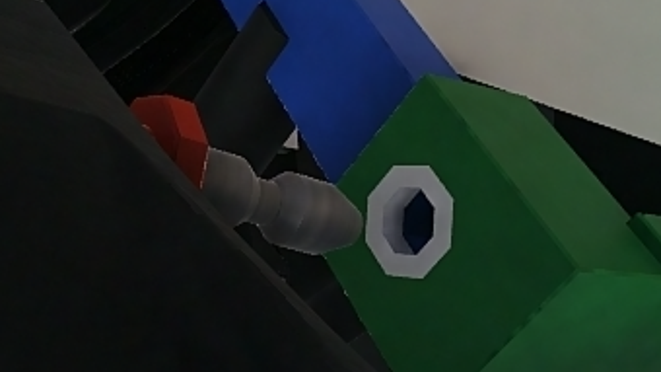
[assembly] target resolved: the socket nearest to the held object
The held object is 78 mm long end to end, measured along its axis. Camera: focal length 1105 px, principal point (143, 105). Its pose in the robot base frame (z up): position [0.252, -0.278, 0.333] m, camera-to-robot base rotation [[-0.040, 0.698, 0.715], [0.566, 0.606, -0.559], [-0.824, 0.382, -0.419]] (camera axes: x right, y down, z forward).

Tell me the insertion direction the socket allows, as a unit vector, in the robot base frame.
[0.47, 0.23, -0.85]
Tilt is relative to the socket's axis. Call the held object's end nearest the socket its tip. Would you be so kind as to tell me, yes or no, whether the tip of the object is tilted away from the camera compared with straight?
No
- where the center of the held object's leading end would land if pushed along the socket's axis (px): (483, 242)
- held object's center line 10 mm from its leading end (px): (256, 200)
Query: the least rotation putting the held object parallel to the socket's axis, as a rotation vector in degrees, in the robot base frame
[-8, 2, -4]
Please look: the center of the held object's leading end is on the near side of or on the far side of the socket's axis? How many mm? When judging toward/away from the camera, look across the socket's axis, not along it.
near side, 9.2 mm
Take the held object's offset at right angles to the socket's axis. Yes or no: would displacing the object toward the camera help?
No
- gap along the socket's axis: 17.2 mm
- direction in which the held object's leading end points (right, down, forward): [0.85, 0.26, 0.46]
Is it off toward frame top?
No
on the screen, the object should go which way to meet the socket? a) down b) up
b
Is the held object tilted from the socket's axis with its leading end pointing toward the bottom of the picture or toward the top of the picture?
down
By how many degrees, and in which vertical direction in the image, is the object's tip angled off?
7° down
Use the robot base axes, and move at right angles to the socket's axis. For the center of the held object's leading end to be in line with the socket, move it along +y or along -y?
-y
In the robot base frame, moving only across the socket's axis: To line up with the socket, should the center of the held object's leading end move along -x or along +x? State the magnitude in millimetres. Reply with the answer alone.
+x, 4.8 mm
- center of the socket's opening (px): (408, 221)
